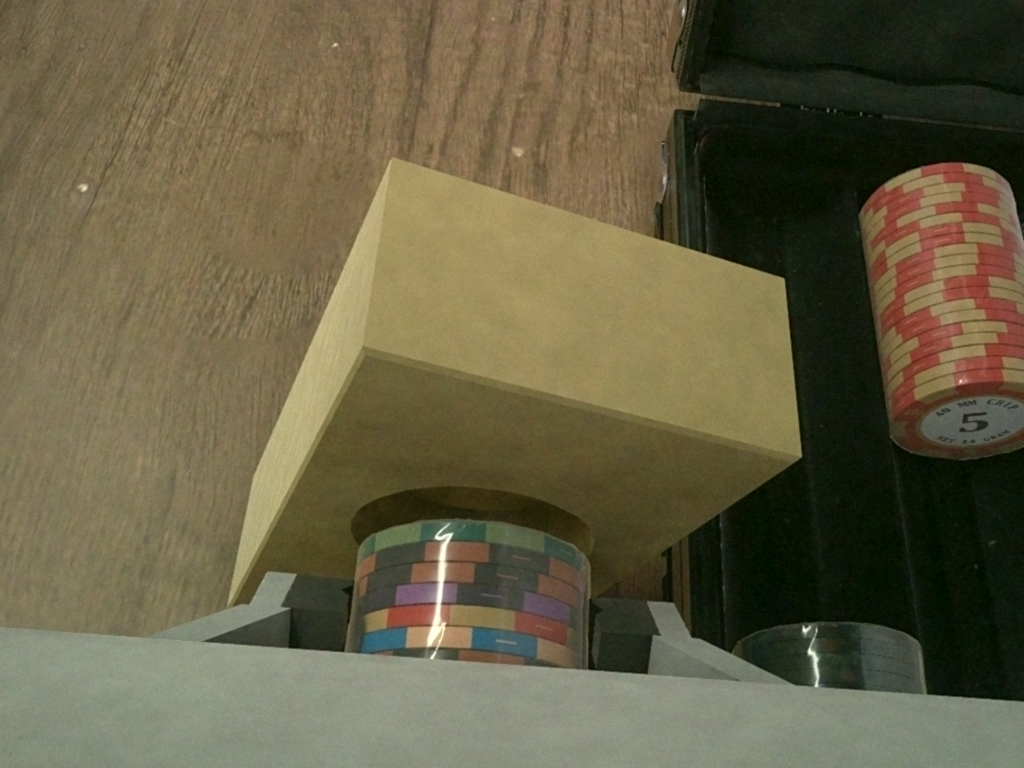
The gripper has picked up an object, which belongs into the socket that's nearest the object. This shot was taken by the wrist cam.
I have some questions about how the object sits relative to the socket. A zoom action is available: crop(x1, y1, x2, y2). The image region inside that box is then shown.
crop(240, 278, 730, 768)
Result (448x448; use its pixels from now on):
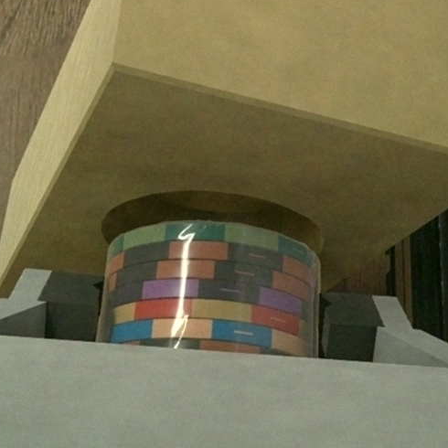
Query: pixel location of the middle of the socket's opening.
[212, 239]
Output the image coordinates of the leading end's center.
[214, 256]
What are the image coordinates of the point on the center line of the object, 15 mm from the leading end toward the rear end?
[208, 333]
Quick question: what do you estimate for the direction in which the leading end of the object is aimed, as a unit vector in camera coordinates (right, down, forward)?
[0.06, -0.88, 0.48]
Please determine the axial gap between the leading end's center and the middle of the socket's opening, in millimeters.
1.6 mm
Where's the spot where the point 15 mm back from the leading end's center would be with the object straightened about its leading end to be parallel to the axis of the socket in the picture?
[208, 332]
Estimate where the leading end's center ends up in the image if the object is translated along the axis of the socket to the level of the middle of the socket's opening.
[215, 248]
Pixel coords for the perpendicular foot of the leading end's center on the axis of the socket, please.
[212, 247]
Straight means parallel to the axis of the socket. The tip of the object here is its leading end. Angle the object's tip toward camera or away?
away
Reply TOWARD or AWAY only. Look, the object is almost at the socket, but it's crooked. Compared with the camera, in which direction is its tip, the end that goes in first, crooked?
TOWARD
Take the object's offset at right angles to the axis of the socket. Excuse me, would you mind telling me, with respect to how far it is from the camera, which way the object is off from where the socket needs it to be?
Too far from the camera
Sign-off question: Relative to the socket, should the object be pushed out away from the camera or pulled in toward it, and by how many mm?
In toward the camera, 4.8 mm
